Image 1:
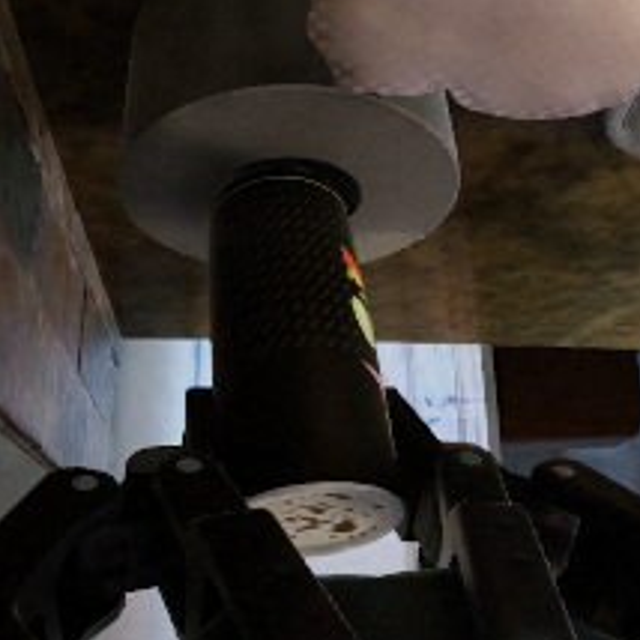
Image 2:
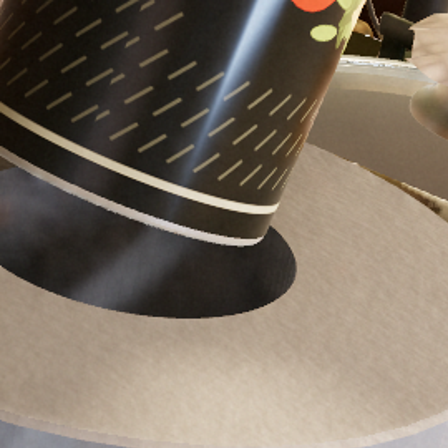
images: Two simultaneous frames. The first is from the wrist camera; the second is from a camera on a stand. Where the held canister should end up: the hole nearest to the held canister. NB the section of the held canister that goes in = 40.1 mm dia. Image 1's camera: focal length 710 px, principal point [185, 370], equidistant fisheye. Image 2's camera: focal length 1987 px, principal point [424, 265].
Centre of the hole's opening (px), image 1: [289, 198]
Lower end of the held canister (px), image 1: [276, 219]
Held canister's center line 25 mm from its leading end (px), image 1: [286, 285]
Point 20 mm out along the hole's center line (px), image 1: [290, 260]
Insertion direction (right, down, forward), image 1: [0.04, -0.95, 0.31]
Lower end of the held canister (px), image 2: [113, 177]
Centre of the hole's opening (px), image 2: [131, 235]
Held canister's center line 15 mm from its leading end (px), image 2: [160, 64]
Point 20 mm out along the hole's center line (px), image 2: [161, 85]
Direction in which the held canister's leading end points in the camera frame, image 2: [-0.41, 0.90, 0.17]
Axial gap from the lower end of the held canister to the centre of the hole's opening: 7 mm
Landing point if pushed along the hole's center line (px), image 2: [103, 225]
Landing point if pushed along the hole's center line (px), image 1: [276, 199]
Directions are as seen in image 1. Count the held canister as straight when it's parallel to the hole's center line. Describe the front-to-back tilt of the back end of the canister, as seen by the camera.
Leaning toward the camera
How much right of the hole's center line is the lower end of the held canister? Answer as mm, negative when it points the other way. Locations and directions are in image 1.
-4
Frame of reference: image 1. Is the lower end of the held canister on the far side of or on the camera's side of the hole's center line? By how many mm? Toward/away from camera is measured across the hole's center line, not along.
0 mm
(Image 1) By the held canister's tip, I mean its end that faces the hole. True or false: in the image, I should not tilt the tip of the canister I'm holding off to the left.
True
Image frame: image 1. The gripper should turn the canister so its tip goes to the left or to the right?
So the tip goes to the right.
